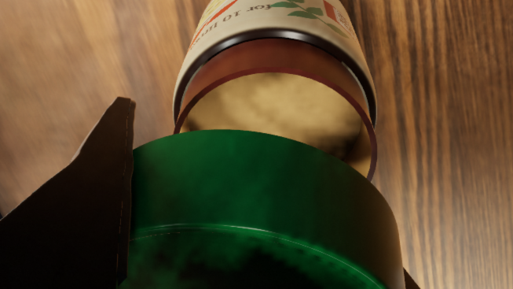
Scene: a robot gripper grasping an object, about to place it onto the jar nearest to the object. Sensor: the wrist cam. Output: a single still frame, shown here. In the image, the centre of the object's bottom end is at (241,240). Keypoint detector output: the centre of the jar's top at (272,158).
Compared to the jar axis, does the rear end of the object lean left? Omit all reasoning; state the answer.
Yes

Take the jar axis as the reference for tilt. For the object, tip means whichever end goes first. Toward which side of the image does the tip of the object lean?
Right

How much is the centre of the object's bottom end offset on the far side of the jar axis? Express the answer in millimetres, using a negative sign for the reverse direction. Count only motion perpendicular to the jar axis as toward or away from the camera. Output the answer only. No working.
-4.6

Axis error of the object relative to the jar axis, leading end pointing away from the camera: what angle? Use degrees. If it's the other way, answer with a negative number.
-10

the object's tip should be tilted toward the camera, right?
no

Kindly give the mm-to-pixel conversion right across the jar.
3.5

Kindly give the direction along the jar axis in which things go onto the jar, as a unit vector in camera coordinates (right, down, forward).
[0.06, -0.44, 0.89]

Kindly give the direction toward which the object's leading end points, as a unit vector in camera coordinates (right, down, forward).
[0.11, -0.59, 0.80]

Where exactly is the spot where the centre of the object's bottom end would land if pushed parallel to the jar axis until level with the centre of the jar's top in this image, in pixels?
(249,143)
